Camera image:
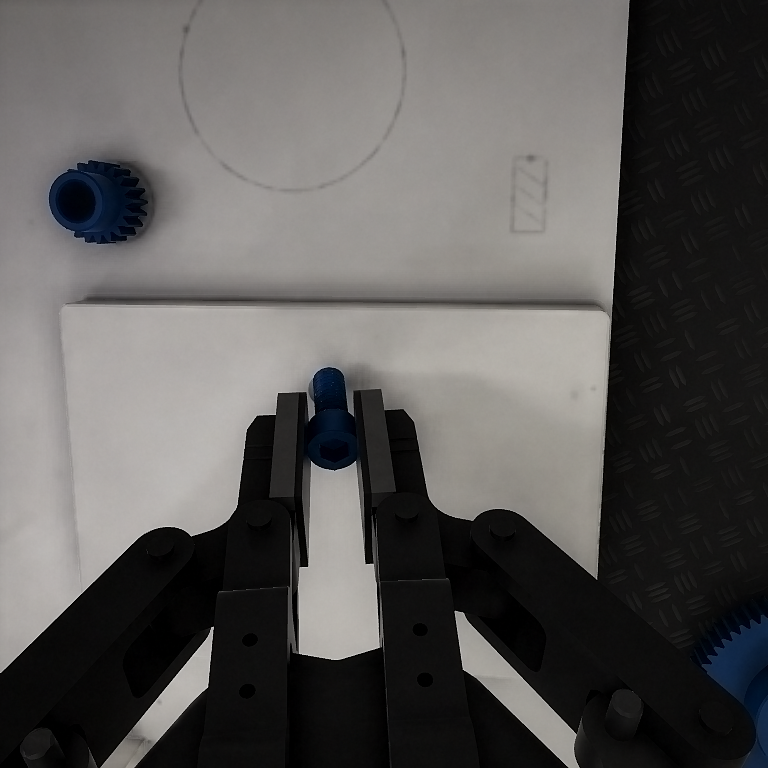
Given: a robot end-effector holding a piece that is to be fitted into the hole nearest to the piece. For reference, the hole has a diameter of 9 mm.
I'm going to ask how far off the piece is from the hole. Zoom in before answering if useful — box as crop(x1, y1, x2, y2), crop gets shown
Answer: crop(260, 340, 410, 490)
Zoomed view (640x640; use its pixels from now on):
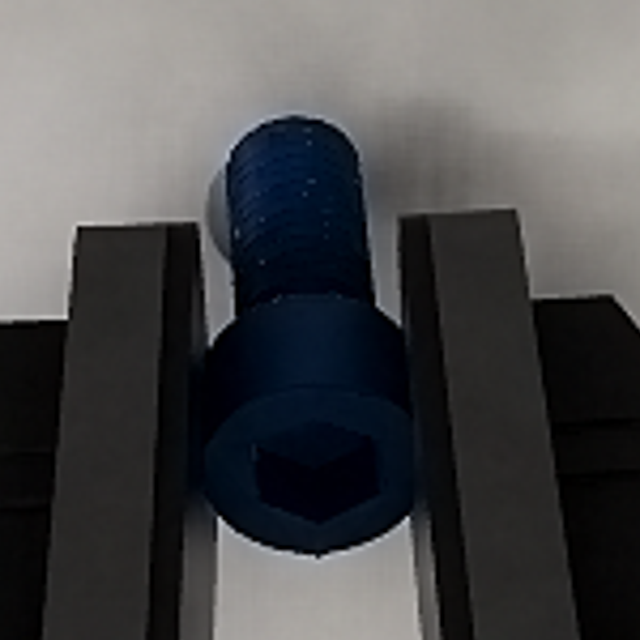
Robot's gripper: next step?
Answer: Tilt the piece's rear end 12 degrees left and 26 degrees up in the image, pivoting on its leading end. Shift the piece 2.3 mm left and 4.4 mm down in the image. Then guide it straight in.
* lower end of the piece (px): (292, 165)
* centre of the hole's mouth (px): (276, 213)
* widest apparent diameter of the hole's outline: 140 px
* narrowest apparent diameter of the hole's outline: 134 px
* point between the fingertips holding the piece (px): (308, 420)
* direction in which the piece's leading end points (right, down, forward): [-0.10, -0.60, 0.80]
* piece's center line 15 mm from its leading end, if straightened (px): (243, 213)
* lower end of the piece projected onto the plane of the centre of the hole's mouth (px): (311, 146)
